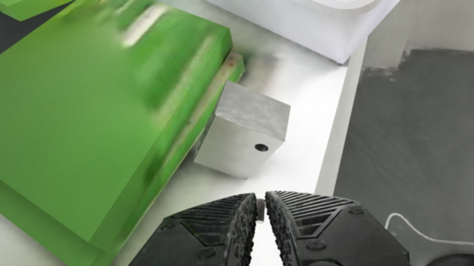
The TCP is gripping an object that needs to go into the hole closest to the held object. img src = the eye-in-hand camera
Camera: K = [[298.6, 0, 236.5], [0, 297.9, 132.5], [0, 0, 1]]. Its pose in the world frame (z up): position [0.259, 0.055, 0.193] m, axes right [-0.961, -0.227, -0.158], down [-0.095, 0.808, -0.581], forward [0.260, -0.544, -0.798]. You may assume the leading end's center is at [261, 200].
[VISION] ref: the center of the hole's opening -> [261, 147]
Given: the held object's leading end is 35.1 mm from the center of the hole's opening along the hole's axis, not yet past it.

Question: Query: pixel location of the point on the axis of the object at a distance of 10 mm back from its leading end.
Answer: [260, 220]
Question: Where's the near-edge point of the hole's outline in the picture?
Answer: [262, 144]
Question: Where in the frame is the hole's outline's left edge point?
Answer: [254, 146]
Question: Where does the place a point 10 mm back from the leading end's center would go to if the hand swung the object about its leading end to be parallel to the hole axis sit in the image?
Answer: [257, 220]
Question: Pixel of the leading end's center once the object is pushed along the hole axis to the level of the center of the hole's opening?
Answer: [272, 141]
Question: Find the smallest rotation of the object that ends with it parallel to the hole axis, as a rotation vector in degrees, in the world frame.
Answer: [-3, 0, -7]
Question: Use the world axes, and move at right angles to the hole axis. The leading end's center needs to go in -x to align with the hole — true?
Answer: no
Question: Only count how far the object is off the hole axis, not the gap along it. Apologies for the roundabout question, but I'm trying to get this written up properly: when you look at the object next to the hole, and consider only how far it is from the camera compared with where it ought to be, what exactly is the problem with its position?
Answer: It's too close to the camera
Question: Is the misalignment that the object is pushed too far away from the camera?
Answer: No
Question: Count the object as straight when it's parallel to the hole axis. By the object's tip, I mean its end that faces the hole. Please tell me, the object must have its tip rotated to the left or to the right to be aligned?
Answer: To the right.
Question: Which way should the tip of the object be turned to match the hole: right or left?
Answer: Right
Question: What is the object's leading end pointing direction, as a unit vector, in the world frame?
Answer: [0.12, -0.99, -0.06]
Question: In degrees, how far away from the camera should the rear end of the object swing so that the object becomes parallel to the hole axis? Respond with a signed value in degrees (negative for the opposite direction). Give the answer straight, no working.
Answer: 5
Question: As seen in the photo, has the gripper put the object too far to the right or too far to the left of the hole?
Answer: It has put it too far to the right.
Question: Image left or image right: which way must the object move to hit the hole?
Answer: Image left
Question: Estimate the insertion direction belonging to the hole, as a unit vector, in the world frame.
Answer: [0.00, -1.00, 0.00]
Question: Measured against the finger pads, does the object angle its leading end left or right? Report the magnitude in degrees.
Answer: right, 8°
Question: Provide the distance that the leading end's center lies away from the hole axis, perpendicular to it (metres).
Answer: 0.0104 m
